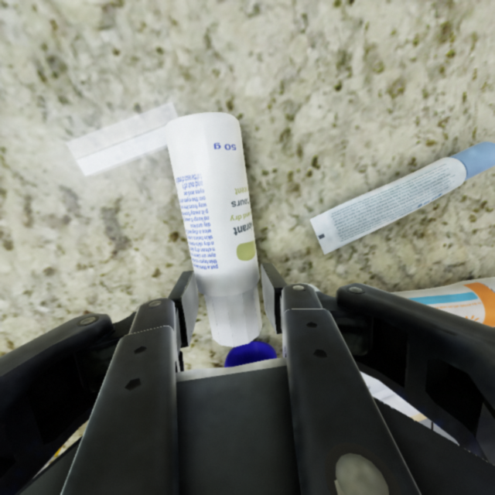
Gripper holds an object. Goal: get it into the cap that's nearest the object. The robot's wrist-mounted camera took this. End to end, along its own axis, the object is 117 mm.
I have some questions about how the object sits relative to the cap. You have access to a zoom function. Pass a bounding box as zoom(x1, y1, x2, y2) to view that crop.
zoom(40, 120, 330, 410)
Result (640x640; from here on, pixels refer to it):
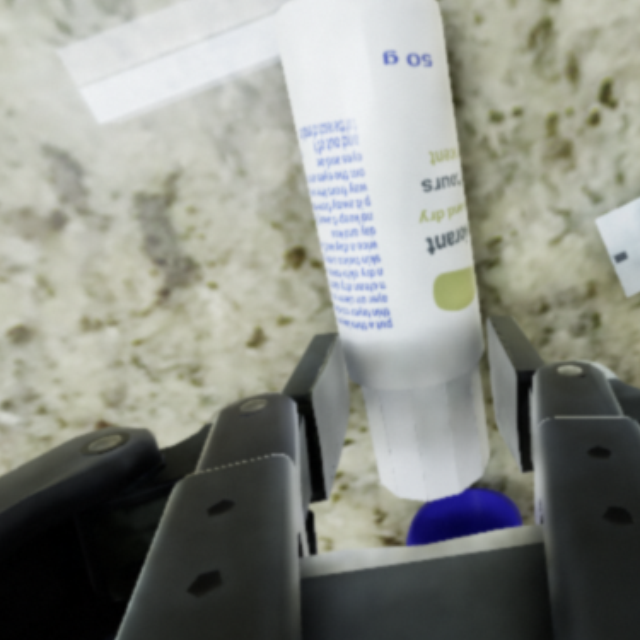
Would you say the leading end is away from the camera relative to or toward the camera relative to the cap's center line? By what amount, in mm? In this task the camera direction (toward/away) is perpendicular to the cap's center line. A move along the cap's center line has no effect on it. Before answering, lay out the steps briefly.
Leading end at (434, 460), cap at (464, 530)
Gap along the axis ≈ 28.5 mm
Pushed straight in, it lands at (448, 535)
Its miss has a component of 1.7 px toward the camera
Scale that way ≈ 2.6 px/mm
Offset = 1.7 / 2.6 = 0.7 mm
Final answer: toward, 0.7 mm
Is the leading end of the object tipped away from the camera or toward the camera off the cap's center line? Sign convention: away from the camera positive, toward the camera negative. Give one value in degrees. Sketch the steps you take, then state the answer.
If it were straight, the object would be seen about 52° from end-on
It's seen about 53° from end-on
Its tail end leans 53 - 52 = 1° away from the camera, so its leading end points toward the camera
Final answer: -1
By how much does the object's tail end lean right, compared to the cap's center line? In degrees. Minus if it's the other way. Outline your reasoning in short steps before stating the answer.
Leading end at (434, 460)
50 mm back along its center line: (407, 298)
If it were straight, that would be at (403, 300)
The difference has a component of 3.7 px right
At about 3.87 px/mm, that's 3.7 / 3.87 = 1.0 mm
Its tail end leans asin(1.0 / 50) = 1° that way, so its leading end points left
Final answer: 1
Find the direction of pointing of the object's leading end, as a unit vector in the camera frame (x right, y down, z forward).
[0.13, 0.95, 0.28]
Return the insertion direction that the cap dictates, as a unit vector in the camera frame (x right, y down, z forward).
[0.14, 0.94, 0.31]
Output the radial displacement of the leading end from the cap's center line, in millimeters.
5.1 mm
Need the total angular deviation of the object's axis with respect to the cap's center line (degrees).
2°
